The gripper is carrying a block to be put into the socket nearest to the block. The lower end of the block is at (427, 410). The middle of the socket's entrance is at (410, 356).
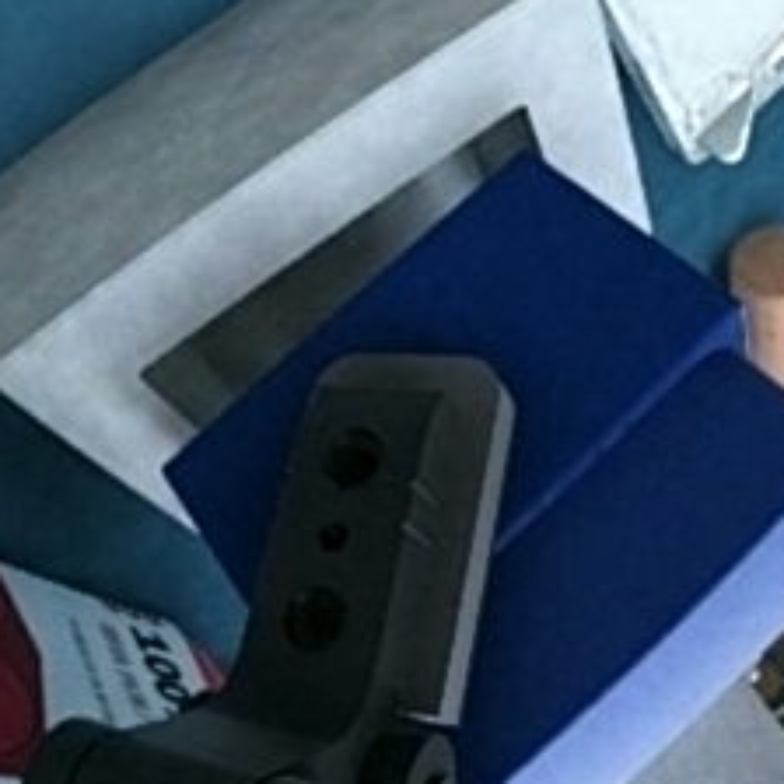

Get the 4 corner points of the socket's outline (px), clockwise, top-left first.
(134, 374), (525, 101), (604, 340), (328, 539)

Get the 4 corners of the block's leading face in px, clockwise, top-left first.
(155, 469), (525, 143), (612, 366), (358, 599)

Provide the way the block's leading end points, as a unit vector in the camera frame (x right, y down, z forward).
[-0.61, -0.53, 0.59]

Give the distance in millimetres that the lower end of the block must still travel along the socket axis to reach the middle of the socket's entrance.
10.1 mm

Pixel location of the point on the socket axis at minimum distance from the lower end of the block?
(441, 398)

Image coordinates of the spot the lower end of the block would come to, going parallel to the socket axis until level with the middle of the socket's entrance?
(396, 367)

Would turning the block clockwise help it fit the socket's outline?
Yes.

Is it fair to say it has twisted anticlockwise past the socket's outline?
Yes

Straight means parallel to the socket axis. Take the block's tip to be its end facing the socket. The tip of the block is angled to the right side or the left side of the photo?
It is angled to the left side.

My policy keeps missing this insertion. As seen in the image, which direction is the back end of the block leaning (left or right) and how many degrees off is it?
Right, 6.6 degrees

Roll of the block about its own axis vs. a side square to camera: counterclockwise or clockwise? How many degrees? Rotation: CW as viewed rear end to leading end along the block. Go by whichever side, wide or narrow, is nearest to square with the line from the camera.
2.6° clockwise
